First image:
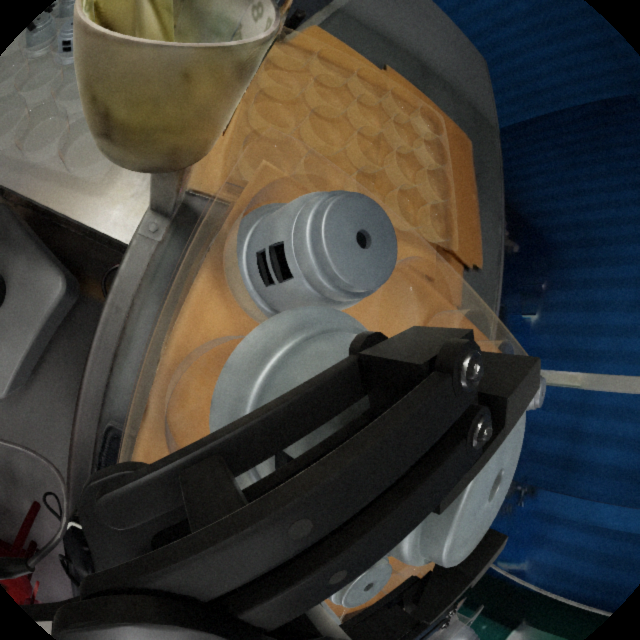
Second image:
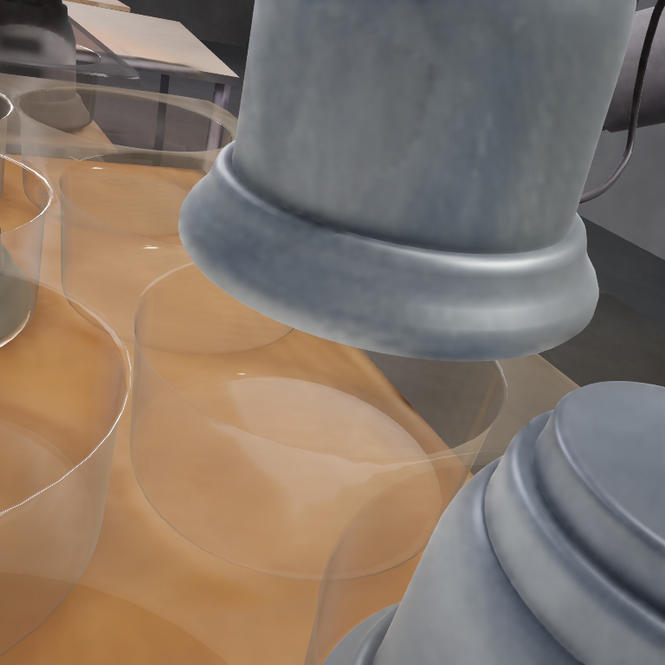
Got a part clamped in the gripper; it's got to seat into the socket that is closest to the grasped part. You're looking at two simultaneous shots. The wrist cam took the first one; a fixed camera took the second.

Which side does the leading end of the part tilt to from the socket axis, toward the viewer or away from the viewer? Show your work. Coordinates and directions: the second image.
If it were straight, the part would be seen about 70° from end-on
It's seen about 68° from end-on
Its back end leans 70 - 68 = 2° toward the viewer, so its leading end points away from the viewer
Final answer: away
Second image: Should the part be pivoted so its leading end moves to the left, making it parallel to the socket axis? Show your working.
Leading end at (387, 249)
50 mm back along its center line: (440, 9)
If it were straight, that would be at (453, 11)
The difference has a component of 13.0 px to the left
At about 5.25 px/mm, that's 13.0 / 5.25 = 2.5 mm
Its back end leans asin(2.5 / 50) = 3° that way, so its leading end points to the right
Final answer: yes
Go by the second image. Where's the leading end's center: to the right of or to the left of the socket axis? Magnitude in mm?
9.4 mm right
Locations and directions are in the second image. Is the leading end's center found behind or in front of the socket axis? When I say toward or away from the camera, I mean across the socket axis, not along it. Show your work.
The second image: leading end at (387, 249), socket at (324, 336)
The first image: leading end at (311, 411), socket at (258, 428)
Let g be the gap along the axis, d the offset away from the second image's camera, and s the offset to the right in the second image
s ≈ 9.4 mm
In the second image it looks 22.2 mm out along the axis: 0.88 g + 0.47 d - 0.01 s = 22.2
In the first image it looks -21.0 mm across the axis (down is positive): 0.99 d - 0.14 s = -21.0
Solving: g = 36.0 mm, d = -19.9 mm
Final answer: in front
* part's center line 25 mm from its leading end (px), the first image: (350, 429)
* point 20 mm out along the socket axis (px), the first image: (273, 441)
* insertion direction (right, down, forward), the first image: [-0.54, -0.01, 0.84]
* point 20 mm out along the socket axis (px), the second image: (341, 270)
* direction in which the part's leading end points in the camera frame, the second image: [-0.16, 0.85, 0.50]
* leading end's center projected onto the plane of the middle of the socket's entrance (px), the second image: (350, 381)
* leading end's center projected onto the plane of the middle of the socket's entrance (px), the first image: (277, 393)
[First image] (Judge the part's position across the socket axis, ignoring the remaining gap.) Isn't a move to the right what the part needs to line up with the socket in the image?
No
